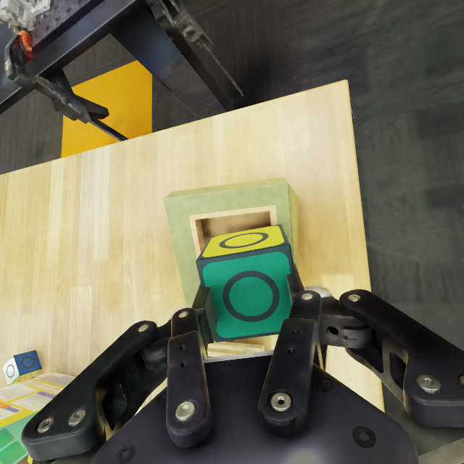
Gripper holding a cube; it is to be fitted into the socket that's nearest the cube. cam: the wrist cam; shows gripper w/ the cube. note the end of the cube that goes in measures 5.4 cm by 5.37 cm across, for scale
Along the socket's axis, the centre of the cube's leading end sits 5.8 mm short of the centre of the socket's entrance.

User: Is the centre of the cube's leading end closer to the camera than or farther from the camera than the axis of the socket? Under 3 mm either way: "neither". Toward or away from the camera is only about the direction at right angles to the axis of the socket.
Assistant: farther

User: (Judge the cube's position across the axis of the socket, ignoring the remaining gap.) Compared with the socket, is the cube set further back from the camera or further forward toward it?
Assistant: Further back

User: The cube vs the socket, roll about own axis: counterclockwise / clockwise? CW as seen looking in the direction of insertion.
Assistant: counterclockwise

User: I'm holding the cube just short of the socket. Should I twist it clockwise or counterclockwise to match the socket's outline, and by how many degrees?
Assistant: Clockwise, 4 degrees.

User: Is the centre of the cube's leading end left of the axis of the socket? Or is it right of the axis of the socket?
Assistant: right

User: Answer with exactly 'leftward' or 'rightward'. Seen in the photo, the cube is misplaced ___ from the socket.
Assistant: rightward

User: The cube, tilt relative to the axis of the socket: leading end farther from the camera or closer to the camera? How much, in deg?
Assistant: farther, 5°

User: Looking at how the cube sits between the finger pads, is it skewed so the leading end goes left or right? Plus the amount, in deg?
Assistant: 0°
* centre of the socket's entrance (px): (237, 250)
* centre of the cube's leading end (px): (251, 263)
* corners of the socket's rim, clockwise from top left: (194, 219), (271, 210), (277, 279), (206, 286)
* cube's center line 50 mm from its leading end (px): (250, 293)
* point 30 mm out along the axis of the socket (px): (235, 267)
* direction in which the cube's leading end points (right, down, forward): [0.09, -0.23, 0.97]
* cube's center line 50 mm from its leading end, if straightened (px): (253, 300)
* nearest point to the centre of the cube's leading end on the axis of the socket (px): (237, 253)
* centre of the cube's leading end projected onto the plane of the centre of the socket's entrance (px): (251, 260)
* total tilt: 6°
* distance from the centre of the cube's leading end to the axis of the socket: 1.38 cm
